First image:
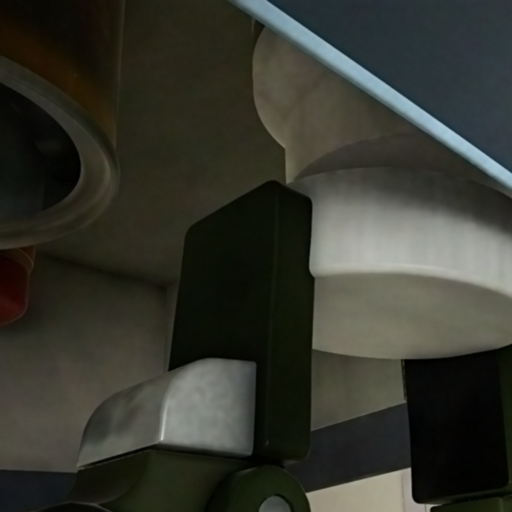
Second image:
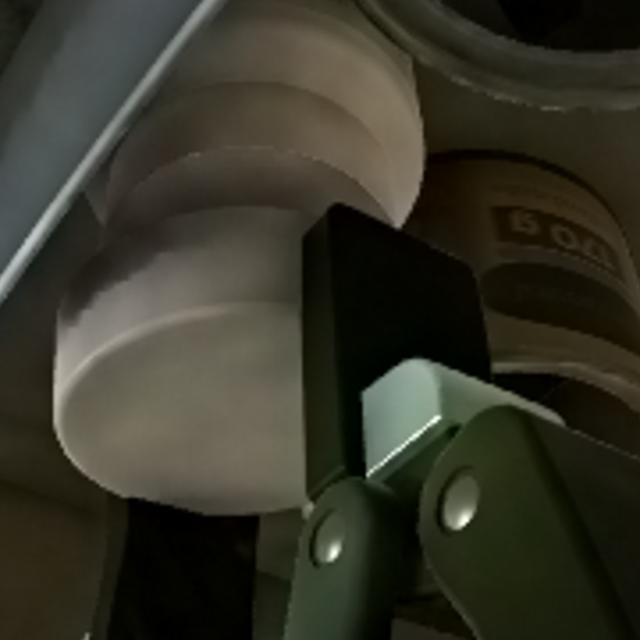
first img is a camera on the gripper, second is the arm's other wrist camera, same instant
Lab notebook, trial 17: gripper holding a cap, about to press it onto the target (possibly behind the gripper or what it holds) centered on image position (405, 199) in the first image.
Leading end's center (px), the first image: (396, 235)
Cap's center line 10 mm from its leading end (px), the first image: (394, 291)
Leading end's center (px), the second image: (235, 327)
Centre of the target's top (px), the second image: (249, 268)
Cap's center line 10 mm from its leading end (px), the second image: (240, 390)
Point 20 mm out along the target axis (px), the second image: (247, 381)
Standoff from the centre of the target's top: 8.2 mm
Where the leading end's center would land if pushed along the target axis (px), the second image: (236, 283)
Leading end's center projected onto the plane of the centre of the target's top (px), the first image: (392, 193)
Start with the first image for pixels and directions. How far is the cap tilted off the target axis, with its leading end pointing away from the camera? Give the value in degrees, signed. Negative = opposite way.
-2
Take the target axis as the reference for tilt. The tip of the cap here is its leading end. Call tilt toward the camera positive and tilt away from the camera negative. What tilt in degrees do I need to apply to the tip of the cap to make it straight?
-2°
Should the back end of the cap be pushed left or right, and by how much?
Right, 7°
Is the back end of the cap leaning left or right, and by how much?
Left, 7°
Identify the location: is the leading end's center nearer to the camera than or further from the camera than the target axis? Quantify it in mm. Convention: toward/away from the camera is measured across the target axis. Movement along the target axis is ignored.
Nearer, 2.8 mm
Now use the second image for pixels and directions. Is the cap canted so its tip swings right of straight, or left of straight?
Left
